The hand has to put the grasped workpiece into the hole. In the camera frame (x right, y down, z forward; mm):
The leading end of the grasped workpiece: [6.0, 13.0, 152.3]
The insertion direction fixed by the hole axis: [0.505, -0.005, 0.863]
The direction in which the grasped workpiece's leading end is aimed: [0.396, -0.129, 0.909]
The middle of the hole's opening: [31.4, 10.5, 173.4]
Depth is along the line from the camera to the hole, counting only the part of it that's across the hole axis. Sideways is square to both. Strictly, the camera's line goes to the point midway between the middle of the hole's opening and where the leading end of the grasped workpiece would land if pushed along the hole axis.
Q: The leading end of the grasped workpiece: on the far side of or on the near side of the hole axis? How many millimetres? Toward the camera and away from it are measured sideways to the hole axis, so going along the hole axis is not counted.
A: 11.5 mm to the far side

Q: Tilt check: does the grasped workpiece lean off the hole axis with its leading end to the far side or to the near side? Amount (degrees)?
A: 5° to the far side

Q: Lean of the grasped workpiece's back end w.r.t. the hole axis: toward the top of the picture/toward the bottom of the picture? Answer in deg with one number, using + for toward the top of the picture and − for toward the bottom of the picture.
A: -8
